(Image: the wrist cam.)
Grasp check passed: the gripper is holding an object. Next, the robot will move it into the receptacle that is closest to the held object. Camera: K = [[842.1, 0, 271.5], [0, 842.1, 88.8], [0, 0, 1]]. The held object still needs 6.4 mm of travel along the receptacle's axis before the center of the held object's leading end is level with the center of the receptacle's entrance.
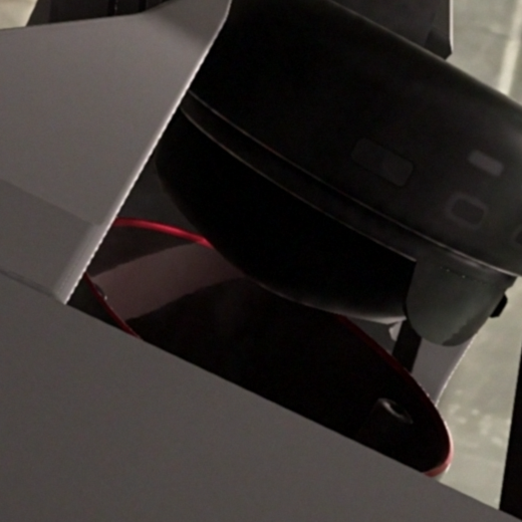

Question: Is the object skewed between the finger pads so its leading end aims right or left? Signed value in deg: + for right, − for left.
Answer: 0
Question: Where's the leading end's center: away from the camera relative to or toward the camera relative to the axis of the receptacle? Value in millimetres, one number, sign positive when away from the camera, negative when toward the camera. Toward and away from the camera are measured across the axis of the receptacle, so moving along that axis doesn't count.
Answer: 9.7
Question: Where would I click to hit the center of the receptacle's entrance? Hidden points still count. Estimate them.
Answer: [266, 328]
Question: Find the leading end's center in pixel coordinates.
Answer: [267, 263]
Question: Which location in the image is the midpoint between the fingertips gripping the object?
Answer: [398, 122]
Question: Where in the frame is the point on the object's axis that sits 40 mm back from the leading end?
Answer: [385, 52]
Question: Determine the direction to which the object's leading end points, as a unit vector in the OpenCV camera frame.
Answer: [-0.48, 0.87, 0.08]
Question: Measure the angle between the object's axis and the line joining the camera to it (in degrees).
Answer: 75°
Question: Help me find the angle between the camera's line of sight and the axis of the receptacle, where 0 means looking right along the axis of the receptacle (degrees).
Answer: 72°
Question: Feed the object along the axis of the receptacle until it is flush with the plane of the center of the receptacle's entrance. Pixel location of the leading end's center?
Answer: [249, 296]
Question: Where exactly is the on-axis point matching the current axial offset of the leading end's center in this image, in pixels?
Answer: [286, 293]
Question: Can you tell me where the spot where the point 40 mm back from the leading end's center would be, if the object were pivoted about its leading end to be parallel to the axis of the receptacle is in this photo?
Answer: [387, 53]
